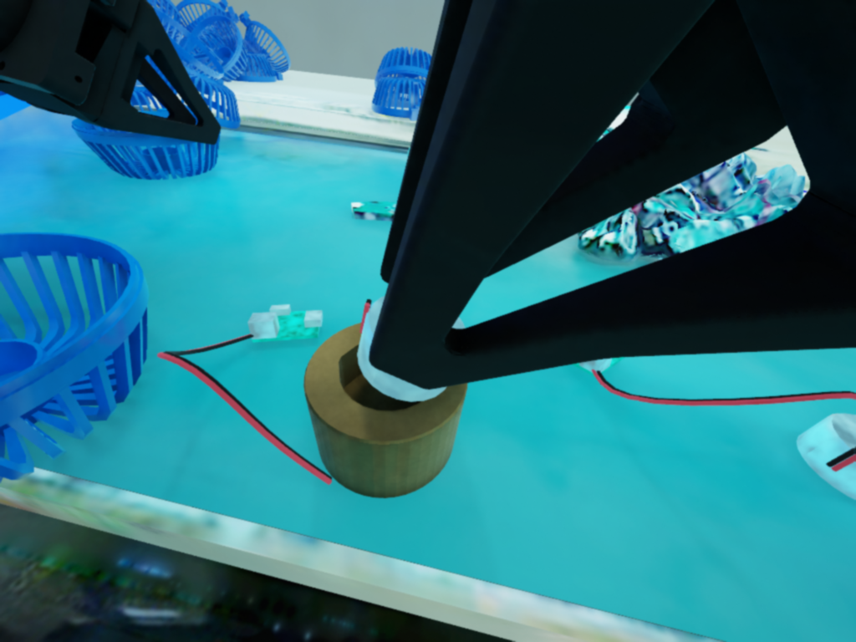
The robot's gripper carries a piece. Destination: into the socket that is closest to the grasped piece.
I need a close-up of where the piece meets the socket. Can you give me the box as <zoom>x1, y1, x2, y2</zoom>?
<zoom>280, 280, 540, 540</zoom>
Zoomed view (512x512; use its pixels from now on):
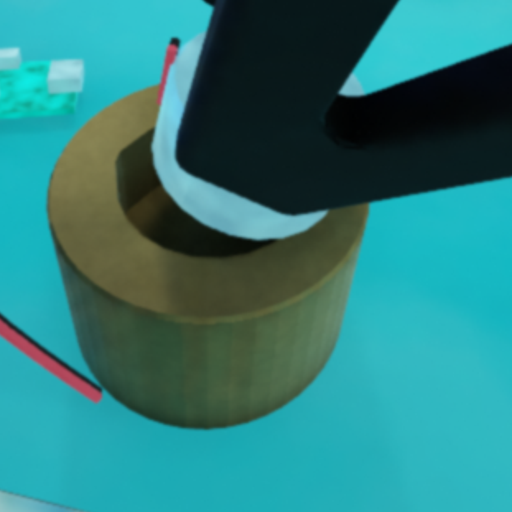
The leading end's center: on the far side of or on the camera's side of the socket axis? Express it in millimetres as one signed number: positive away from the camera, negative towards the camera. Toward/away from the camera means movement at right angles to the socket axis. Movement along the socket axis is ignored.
0
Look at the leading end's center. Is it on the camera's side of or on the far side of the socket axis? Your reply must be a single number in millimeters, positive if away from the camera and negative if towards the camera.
0
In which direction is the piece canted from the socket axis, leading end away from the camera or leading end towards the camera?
away
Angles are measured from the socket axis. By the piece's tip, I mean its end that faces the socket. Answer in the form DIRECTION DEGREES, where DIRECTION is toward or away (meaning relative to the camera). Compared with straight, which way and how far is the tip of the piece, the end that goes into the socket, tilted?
away 5
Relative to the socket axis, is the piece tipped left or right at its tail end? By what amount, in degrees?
right, 12°
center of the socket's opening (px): x=213, y=175
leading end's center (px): x=249, y=154
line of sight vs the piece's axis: 41°
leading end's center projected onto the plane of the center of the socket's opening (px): x=248, y=173
